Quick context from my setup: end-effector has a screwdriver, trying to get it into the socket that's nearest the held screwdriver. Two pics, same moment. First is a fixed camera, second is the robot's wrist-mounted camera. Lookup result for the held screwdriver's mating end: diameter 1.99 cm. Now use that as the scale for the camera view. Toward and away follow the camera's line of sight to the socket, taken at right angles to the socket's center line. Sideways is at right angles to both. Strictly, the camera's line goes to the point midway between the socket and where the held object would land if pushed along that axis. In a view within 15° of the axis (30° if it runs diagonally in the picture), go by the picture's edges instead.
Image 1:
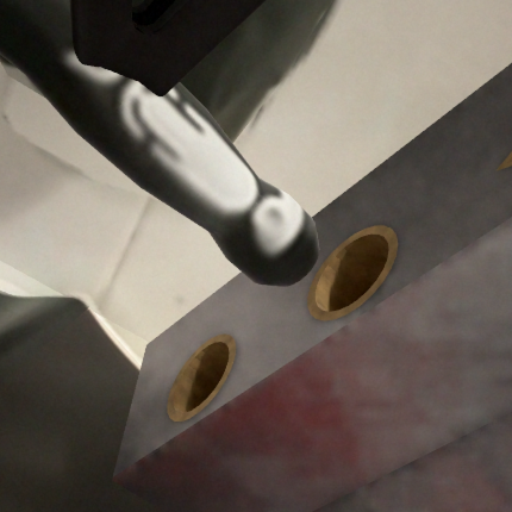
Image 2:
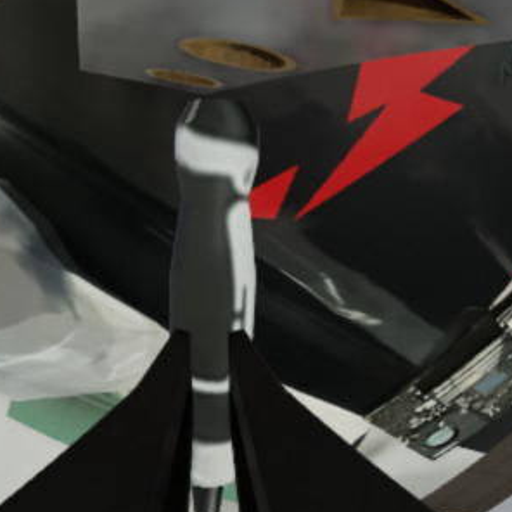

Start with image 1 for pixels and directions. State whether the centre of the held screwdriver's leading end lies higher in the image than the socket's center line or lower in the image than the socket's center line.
Lower
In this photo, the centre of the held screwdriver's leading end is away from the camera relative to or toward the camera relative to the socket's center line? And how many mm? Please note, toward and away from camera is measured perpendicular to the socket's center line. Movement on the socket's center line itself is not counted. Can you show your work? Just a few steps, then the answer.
Image 1: leading end at (295, 261), socket at (350, 272)
Image 2: leading end at (218, 103), socket at (237, 55)
Let g be the gap along the axis, d the offset away from image 1's camera, and s the offset downward in image 1
s ≈ 6.6 mm
In image 1 it looks 11.1 mm out along the axis: 0.87 g + 0.49 d - 0.01 s = 11.1
In image 2 it looks -2.3 mm across the axis (right is positive): -0.99 d + 0.14 s = -2.3
Solving: g = 11.0 mm, d = 3.3 mm
Answer: Away, 3.3 mm
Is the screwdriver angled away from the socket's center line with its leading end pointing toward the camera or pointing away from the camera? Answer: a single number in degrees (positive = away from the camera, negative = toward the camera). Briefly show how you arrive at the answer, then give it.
If it were straight, the screwdriver would be seen about 65° from end-on
It's seen about 55° from end-on
Its back end leans 65 - 55 = 10° toward the camera, so its leading end points away from the camera
Answer: +10
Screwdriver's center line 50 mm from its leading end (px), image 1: (142, 119)
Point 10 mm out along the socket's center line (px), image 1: (321, 246)
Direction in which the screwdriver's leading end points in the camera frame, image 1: [0.66, 0.57, 0.50]
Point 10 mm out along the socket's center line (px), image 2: (229, 98)
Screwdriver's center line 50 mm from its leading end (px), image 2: (211, 308)
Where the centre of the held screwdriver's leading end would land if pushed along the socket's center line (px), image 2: (226, 60)
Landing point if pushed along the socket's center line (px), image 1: (326, 288)
